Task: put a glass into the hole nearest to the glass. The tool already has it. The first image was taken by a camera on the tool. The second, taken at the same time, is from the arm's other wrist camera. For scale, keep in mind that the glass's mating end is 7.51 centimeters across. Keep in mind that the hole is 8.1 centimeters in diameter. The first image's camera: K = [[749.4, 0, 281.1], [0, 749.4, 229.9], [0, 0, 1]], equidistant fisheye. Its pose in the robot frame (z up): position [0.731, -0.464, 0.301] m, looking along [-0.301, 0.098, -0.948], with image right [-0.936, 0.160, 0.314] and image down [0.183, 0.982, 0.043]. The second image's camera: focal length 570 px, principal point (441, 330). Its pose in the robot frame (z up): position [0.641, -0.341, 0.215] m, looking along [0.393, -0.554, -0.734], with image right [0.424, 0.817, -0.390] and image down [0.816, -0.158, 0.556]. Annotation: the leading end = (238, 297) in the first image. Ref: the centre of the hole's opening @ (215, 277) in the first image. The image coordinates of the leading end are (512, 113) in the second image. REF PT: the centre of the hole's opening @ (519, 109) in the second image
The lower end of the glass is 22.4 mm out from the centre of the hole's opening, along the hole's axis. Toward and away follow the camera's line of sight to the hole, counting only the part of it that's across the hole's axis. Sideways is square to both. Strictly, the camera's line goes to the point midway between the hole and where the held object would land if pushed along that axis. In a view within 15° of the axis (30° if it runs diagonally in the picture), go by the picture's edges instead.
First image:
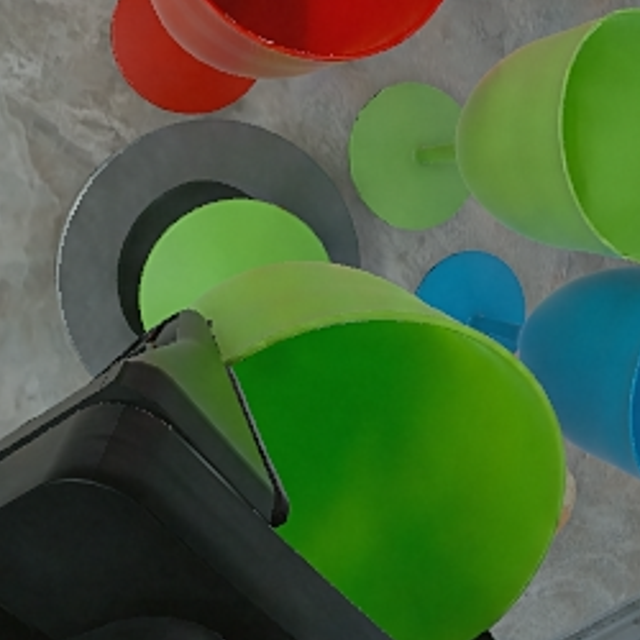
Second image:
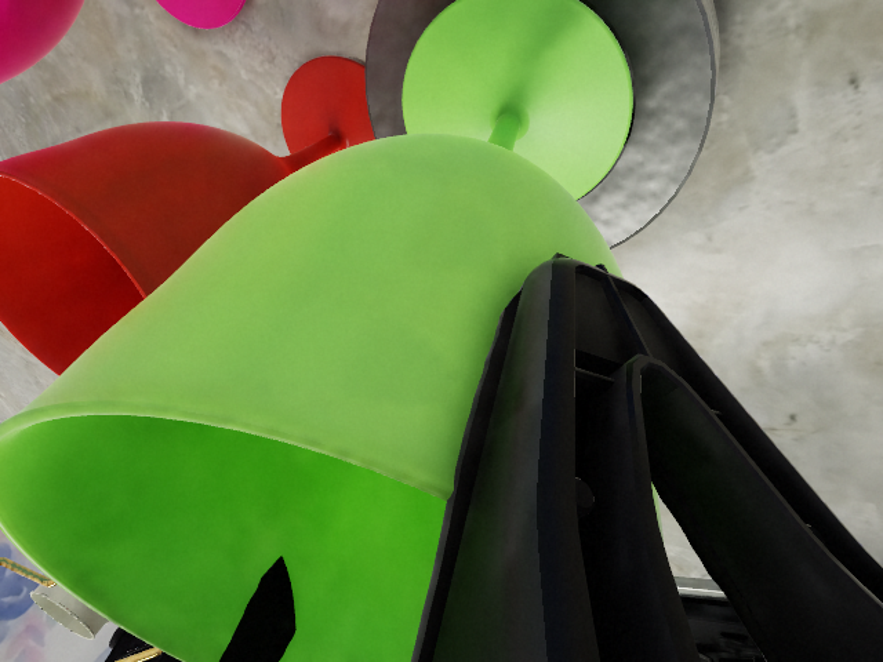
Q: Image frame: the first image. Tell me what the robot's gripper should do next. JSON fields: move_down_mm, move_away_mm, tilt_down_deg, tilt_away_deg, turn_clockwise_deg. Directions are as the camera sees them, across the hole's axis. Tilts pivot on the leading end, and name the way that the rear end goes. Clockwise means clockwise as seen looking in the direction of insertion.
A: {"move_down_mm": -3.0, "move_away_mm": -5.5, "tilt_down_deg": -10, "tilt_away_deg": 4, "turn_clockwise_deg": 0}
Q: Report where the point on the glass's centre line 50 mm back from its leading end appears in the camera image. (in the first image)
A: (258, 336)
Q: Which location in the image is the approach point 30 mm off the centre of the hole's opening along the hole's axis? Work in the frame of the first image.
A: (234, 286)
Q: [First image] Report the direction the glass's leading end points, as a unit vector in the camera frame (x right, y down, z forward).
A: [-0.18, -0.17, 0.97]
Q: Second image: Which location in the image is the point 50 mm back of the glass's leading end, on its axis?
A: (484, 185)
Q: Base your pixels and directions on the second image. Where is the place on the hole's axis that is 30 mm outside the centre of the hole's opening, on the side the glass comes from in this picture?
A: (493, 133)
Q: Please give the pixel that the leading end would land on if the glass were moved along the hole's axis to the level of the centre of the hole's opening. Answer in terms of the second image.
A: (531, 96)
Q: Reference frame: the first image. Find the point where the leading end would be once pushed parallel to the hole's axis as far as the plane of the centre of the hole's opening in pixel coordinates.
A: (224, 289)
